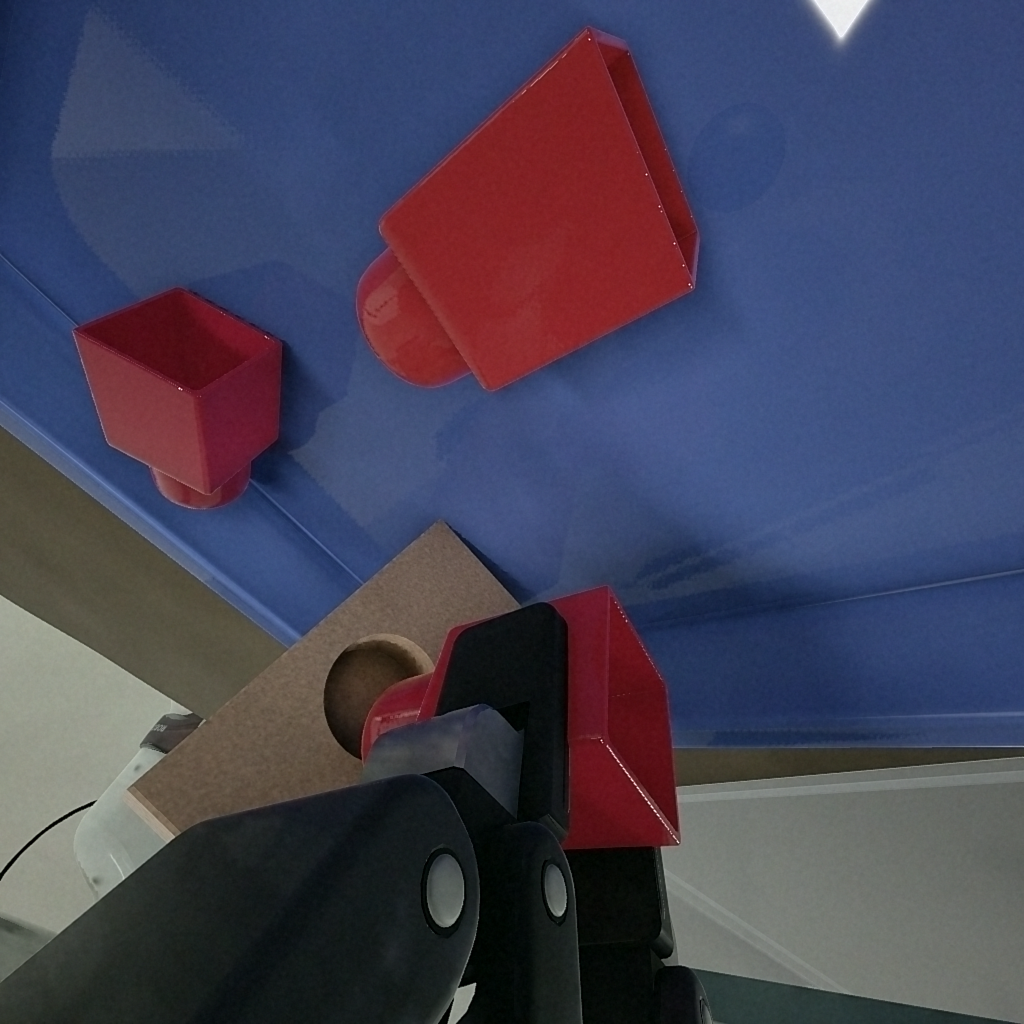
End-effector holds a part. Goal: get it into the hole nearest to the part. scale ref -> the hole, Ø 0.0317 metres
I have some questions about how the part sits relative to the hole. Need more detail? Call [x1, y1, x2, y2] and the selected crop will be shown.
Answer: [240, 484, 780, 1024]
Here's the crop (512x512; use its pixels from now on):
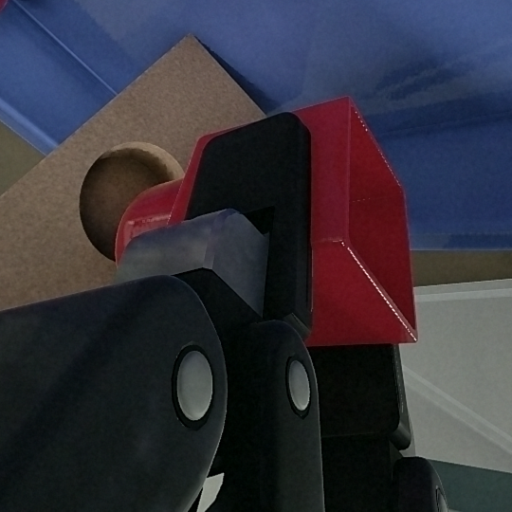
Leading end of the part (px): (148, 247)
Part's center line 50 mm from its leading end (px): (346, 215)
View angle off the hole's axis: 25°
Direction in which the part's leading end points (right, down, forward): [-0.85, 0.32, 0.41]
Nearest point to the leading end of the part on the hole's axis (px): (158, 189)
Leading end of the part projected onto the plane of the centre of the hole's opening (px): (128, 254)
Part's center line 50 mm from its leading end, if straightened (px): (277, 205)

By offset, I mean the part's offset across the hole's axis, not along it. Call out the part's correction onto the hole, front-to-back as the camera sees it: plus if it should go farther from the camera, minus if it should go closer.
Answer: +6.9 mm

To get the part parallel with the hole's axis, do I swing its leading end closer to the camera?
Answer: No

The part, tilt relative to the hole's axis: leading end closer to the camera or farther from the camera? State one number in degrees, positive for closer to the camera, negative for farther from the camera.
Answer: 22

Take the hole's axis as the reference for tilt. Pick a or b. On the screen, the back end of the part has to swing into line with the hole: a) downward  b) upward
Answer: b

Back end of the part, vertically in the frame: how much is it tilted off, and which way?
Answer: 9°, down
